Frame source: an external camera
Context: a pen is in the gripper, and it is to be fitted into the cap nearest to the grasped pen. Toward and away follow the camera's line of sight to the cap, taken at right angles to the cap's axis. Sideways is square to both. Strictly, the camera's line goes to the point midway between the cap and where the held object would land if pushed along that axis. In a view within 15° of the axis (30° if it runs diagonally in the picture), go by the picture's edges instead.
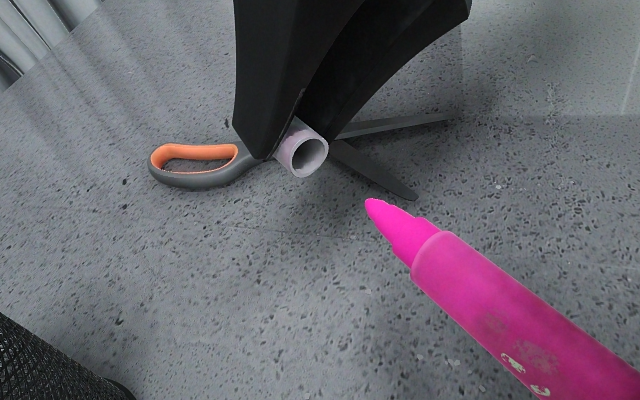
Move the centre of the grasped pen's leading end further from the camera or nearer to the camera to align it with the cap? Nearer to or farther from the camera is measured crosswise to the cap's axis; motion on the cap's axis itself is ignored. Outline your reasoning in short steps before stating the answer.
Leading end at (366, 201), cap at (308, 156)
Gap along the axis ≈ 30.0 mm
Pushed straight in, it lands at (305, 149)
Its miss has a component of 6.7 px nearer to the camera
Scale that way ≈ 2.23 px/mm
Offset = 6.7 / 2.23 = 3.0 mm
Final answer: Further
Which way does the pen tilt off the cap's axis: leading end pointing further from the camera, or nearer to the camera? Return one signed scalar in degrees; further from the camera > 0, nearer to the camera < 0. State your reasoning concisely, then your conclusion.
Leading end at (366, 201)
50 mm back along its center line: (522, 329)
If it were straight, that would be at (522, 333)
The difference has a component of 1.9 px nearer to the camera
At about 1.15 px/mm, that's 1.9 / 1.15 = 1.7 mm
Its back end leans asin(1.7 / 50) = 2° that way, so its leading end points further from the camera
Final answer: 2
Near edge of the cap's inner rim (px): (297, 147)
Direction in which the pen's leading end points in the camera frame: [-0.56, -0.51, 0.66]
